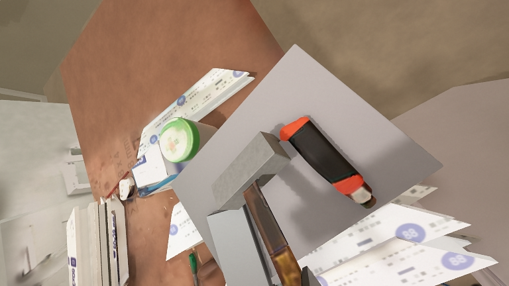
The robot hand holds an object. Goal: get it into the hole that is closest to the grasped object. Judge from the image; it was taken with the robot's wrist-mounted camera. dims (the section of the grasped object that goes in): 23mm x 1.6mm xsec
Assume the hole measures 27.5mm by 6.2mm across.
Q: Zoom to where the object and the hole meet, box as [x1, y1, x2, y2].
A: [170, 130, 310, 270]
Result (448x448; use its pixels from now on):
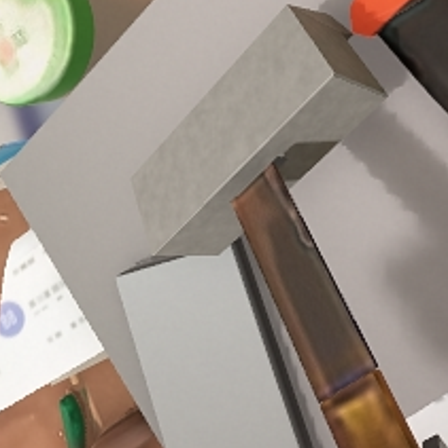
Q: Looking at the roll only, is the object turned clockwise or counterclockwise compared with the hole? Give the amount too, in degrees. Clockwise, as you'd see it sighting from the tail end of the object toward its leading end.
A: Counterclockwise, 5 deg
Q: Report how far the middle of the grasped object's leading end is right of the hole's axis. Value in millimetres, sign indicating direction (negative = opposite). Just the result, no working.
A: -2.3
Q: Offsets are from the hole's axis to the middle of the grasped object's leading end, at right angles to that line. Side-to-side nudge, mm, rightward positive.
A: 2.3 mm
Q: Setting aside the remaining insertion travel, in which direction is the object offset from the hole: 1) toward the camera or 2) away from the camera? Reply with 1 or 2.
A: 1
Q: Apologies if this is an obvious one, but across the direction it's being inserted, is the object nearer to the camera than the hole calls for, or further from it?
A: nearer
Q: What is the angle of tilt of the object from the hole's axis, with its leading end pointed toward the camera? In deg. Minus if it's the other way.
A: 6
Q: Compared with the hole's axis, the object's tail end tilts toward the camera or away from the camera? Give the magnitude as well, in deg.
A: Away, 6 deg
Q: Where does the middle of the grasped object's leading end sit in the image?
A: (252, 182)
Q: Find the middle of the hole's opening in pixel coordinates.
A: (258, 181)
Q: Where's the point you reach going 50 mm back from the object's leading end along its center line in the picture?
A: (324, 337)
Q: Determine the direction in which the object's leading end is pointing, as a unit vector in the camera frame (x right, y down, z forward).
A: [-0.42, -0.71, 0.57]
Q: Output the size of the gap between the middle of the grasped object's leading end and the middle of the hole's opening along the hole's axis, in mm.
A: 6.9 mm
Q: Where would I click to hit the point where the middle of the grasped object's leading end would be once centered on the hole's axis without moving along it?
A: (266, 197)
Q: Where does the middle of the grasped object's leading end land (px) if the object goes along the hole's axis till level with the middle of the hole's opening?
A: (244, 165)
